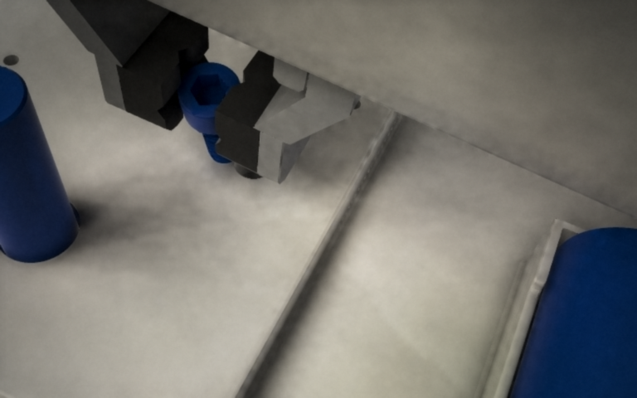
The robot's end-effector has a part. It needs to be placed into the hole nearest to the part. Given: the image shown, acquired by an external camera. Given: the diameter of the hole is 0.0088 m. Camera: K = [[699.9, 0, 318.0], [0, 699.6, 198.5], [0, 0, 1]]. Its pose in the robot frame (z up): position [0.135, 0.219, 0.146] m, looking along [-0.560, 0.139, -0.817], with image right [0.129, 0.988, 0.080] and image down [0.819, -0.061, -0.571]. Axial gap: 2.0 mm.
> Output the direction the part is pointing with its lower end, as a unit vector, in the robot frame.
[-0.25, 0.10, -0.96]

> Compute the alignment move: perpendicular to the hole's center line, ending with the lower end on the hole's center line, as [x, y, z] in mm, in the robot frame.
[3.5, 6.4, 0.0]

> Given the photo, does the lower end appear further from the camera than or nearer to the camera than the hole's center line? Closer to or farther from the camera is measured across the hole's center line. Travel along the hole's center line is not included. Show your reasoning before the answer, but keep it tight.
Lower end at (225, 147), hole at (253, 163)
Gap along the axis ≈ 2.0 mm
Pushed straight in, it lands at (225, 152)
Its miss has a component of 10.5 px further from the camera
Scale that way ≈ 3.32 px/mm
Offset = 10.5 / 3.32 = 3.2 mm
Answer: further

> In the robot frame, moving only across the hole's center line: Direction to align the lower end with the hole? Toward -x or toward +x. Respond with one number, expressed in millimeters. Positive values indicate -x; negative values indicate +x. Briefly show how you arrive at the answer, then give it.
Move to the right ≈ 6.5 mm, along [0.05, 1.00, 0.00]
Move further from the camera ≈ -3.2 mm, along [-1.00, 0.05, 0.00]
x: 6.5 × 0.05 + -3.2 × -1.0 = 3.5 mm
Answer: -3.5

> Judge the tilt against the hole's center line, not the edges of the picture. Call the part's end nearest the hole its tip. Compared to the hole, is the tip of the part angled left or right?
Right.

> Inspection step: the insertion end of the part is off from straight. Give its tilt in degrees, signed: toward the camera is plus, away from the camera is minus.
-15°

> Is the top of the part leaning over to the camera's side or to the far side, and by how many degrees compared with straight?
To the camera's side, 15 degrees.

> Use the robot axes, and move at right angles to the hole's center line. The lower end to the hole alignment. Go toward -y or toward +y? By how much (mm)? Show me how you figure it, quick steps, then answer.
Move to the right ≈ 6.5 mm, along [0.05, 1.00, 0.00]
Move further from the camera ≈ -3.2 mm, along [-1.00, 0.05, 0.00]
y: 6.5 × 1.0 + -3.2 × 0.05 = 6.3 mm
Answer: +y, 6.3 mm

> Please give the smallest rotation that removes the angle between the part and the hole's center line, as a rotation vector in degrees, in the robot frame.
[-6, -14, 0]

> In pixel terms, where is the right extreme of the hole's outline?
(272, 162)

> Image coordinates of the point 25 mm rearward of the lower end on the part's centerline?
(211, 96)

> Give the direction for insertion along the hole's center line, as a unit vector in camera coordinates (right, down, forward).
[-0.08, 0.57, 0.82]

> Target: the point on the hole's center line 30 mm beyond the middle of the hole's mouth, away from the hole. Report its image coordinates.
(254, 71)

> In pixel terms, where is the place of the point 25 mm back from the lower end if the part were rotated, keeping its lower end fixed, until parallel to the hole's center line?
(221, 71)
